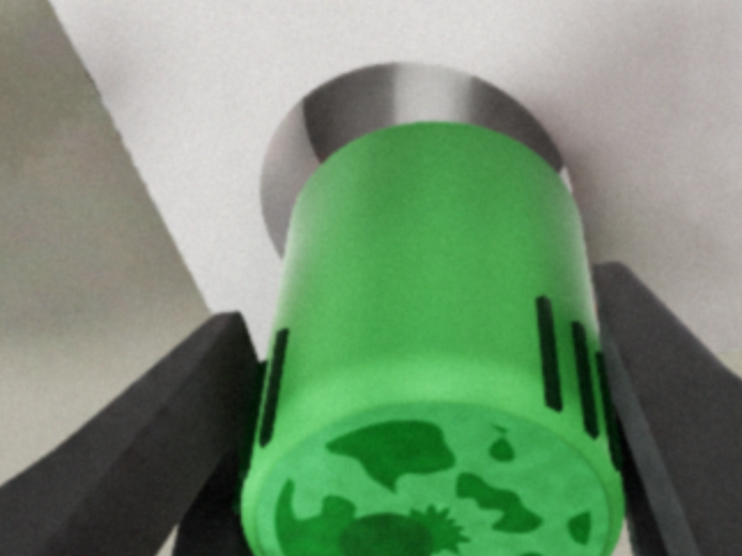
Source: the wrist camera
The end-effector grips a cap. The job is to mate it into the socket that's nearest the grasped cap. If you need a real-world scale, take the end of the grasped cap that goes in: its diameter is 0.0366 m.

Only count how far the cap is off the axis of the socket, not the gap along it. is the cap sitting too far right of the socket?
yes
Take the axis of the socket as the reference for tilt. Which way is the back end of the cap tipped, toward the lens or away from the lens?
Away from the lens
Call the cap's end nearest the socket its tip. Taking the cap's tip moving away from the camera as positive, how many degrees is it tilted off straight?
-4°
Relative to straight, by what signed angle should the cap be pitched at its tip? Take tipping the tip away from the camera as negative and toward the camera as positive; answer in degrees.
-4°
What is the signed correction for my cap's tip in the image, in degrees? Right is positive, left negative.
7°
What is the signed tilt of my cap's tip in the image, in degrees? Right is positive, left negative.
-7°
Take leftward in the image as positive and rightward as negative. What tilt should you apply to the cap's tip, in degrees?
-7°
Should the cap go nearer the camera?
Yes
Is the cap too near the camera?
No
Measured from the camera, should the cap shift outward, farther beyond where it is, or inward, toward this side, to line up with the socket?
Inward
